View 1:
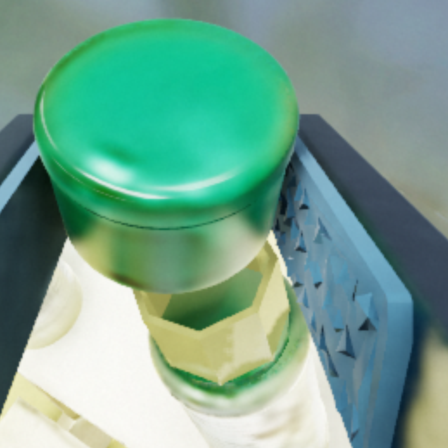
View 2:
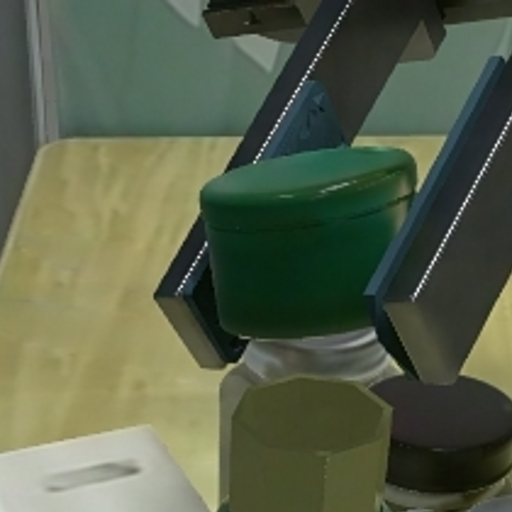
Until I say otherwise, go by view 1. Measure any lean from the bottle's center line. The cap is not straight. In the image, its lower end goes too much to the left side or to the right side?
left
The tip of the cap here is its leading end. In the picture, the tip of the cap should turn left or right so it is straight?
right
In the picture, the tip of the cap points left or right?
left
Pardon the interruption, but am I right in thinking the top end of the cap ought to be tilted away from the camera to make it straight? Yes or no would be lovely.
Yes
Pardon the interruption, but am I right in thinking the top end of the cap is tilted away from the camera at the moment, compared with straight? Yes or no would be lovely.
No
